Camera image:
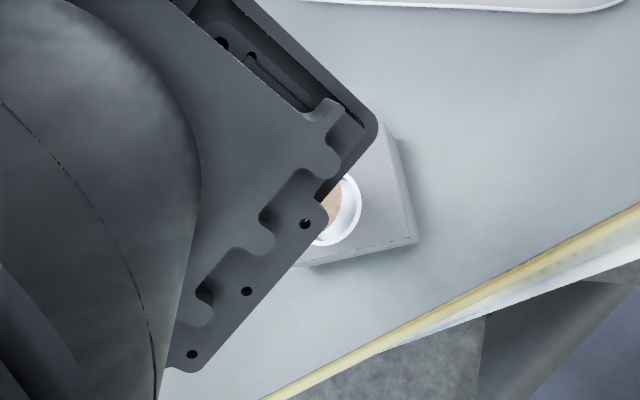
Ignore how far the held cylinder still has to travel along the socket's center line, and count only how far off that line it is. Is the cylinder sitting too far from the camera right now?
No
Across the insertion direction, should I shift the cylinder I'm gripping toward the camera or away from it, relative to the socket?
I should shift it away from the camera.
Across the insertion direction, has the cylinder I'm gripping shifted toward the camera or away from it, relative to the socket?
It has shifted toward the camera.
